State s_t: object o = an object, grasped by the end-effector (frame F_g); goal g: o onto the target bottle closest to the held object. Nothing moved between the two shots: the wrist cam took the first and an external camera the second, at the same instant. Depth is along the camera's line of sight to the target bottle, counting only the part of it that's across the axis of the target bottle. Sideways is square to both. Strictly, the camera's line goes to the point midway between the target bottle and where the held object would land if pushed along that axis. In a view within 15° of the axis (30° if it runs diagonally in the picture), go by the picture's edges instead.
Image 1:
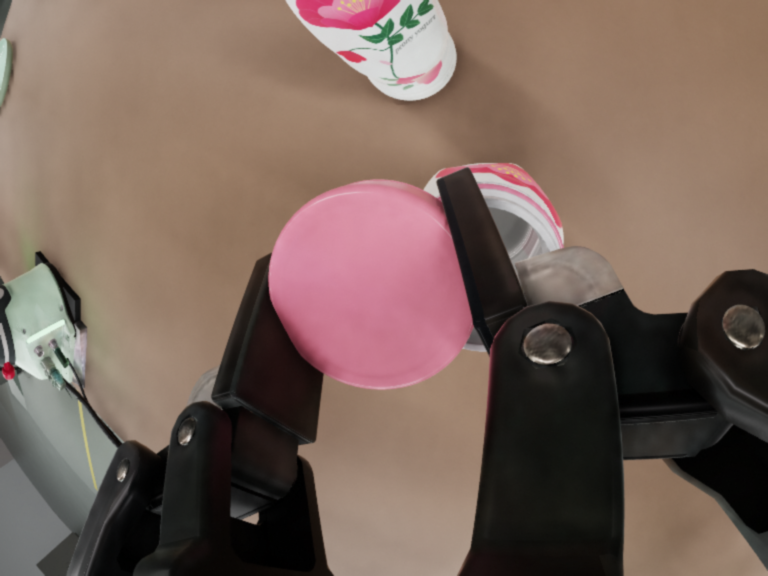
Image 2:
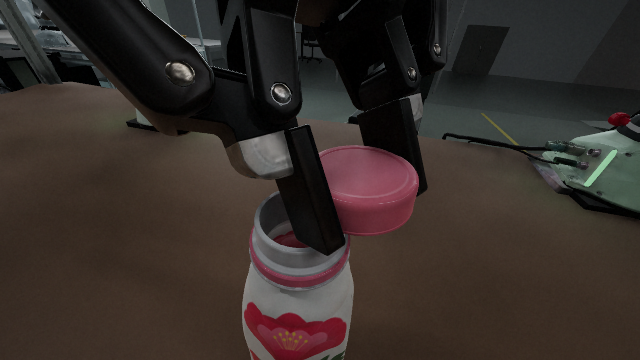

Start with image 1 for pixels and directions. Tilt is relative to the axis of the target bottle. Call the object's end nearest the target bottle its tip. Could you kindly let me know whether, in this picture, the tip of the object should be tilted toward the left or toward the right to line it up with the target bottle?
The tip should be tilted toward the right.

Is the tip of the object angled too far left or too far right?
Too far left

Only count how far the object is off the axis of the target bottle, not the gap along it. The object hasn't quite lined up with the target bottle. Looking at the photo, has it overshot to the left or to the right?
It has overshot to the left.

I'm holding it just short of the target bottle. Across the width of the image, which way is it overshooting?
To the left.
